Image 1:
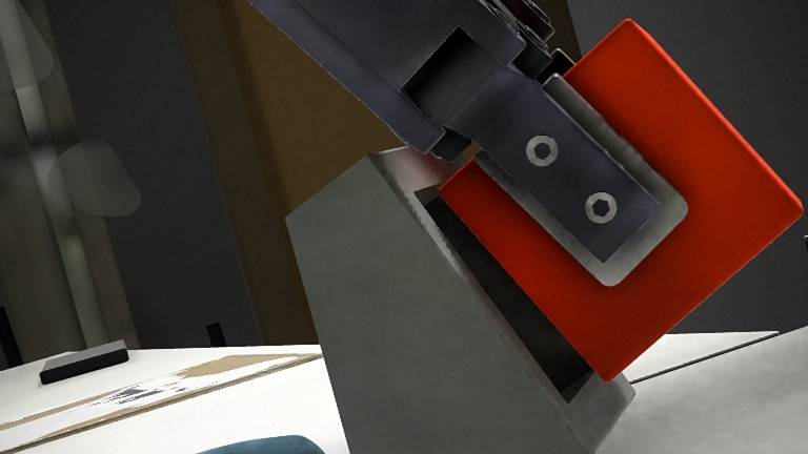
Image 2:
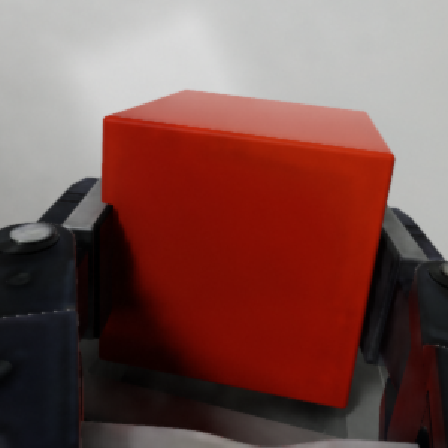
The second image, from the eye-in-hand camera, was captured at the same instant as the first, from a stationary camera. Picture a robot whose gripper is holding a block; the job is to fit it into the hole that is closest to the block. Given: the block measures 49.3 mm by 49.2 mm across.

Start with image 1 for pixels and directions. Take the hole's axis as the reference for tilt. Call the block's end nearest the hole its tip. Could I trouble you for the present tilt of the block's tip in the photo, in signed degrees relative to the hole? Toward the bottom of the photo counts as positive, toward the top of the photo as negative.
+5°

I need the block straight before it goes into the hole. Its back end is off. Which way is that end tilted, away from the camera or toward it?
Away from the camera.

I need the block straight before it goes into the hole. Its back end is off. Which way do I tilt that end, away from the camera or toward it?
Toward the camera.

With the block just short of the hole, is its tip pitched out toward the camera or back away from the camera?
Out toward the camera

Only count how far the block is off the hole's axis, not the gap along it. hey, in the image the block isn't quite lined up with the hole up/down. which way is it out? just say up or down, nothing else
down

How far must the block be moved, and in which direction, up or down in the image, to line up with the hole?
2 mm up

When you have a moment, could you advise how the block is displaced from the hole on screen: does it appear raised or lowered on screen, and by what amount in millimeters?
Lowered, 2 mm
